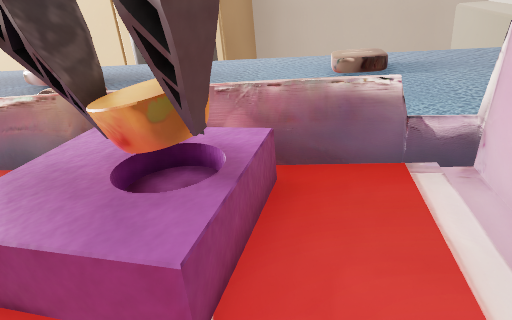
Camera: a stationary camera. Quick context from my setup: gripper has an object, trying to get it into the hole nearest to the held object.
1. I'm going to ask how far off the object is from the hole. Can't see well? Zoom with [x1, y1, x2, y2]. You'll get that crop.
[70, 10, 290, 230]
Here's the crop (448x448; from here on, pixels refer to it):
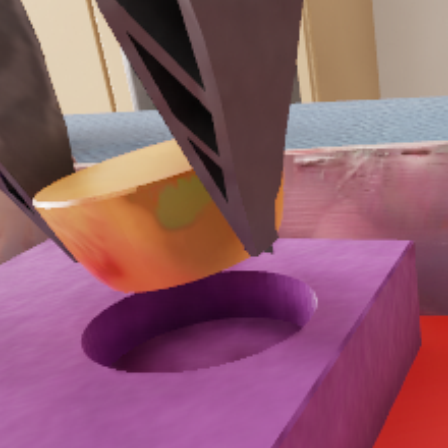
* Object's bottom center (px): (194, 254)
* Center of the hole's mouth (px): (202, 315)
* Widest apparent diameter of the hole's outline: 239 px
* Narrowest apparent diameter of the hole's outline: 93 px
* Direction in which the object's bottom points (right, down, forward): [0.24, 0.89, 0.39]
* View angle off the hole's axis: 67 degrees
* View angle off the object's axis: 75 degrees
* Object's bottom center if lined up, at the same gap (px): (191, 263)
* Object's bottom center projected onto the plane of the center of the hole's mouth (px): (204, 304)
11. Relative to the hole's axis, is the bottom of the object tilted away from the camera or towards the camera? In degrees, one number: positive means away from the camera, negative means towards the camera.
-4
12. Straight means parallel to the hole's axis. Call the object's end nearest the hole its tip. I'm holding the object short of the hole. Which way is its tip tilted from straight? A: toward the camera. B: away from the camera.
A
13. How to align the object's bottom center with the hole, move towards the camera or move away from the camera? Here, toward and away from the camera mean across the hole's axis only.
Towards
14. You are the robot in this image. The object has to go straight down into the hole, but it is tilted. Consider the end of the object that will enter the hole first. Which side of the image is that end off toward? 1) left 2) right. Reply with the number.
2
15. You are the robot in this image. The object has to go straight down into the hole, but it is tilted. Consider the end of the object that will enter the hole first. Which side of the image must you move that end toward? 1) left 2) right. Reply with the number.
1
